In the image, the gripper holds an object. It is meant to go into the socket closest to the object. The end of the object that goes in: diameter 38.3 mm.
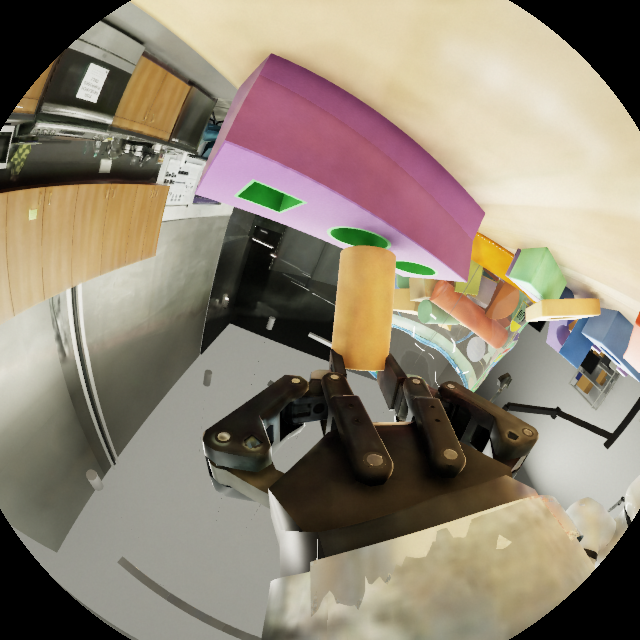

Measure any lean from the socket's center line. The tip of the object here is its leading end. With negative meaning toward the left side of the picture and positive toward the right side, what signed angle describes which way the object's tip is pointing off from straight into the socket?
-8°
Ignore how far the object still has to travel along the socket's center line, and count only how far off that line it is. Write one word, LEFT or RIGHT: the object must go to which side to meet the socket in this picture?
LEFT
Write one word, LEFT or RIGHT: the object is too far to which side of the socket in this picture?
RIGHT
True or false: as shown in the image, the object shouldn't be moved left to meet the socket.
False
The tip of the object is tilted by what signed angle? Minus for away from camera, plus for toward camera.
-4°
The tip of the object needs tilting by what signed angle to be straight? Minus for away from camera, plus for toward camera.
+4°
